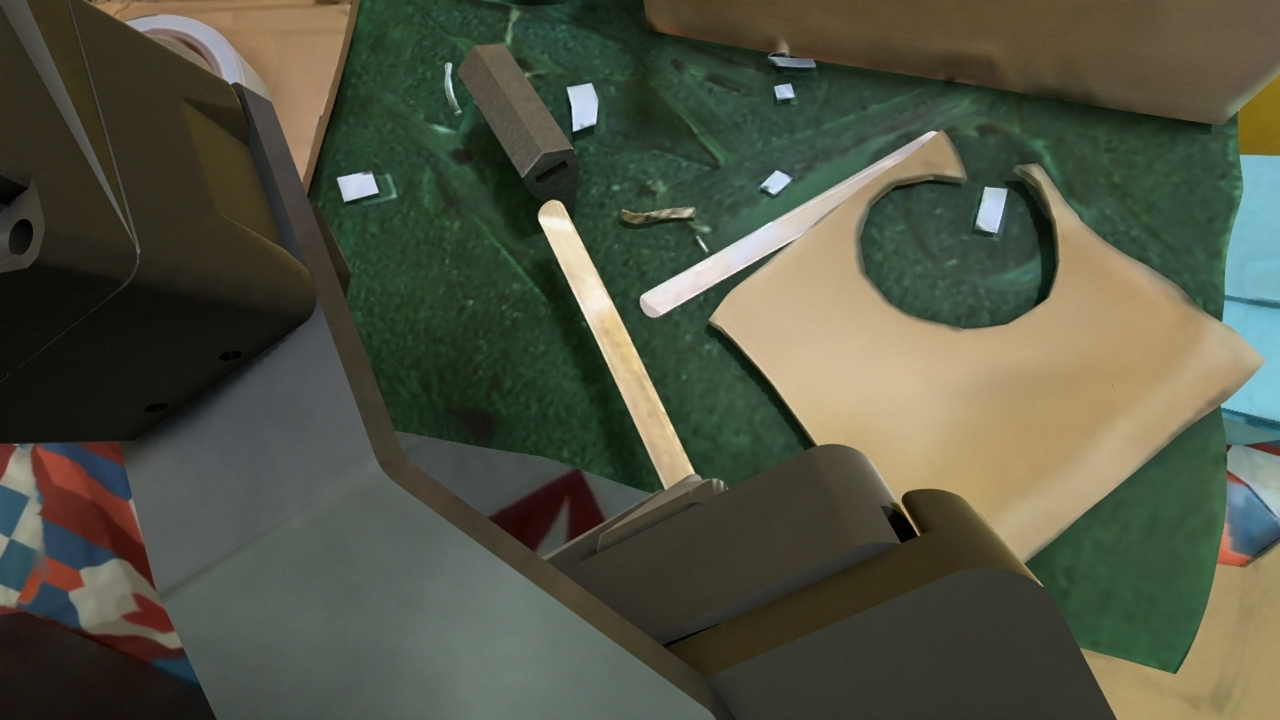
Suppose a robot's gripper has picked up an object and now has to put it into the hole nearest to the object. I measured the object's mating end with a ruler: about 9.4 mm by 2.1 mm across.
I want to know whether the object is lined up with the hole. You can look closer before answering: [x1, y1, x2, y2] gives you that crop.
[440, 90, 630, 280]
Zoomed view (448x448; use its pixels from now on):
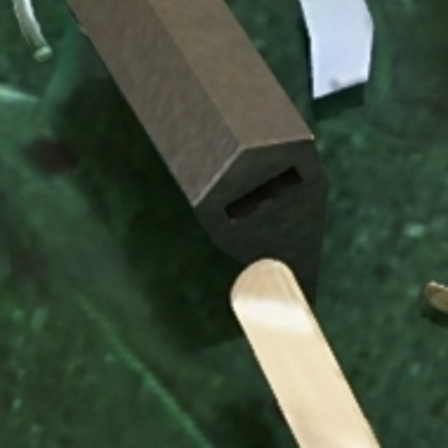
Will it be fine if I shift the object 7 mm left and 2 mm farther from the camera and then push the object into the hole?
No. That move goes the wrong way. Tilt the object's rear end 6 degrees right, pivoting on its leading end. Turn it 23 degrees clockwise, as seen from its rear end. Move the object 7 mm right and 2 mm farther from the camera. Then guide it straight in.
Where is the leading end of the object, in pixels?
[252, 270]
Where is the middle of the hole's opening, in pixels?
[264, 194]
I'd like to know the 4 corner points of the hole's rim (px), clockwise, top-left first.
[223, 206], [296, 163], [304, 181], [232, 224]
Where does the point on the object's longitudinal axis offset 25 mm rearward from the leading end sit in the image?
[324, 421]
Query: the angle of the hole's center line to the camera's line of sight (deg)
55 degrees
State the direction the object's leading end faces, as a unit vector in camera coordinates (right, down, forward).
[-0.42, -0.86, 0.30]
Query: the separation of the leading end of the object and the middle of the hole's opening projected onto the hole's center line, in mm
10 mm
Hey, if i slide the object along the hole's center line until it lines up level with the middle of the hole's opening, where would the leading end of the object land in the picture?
[217, 213]
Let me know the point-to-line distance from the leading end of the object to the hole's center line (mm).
7 mm
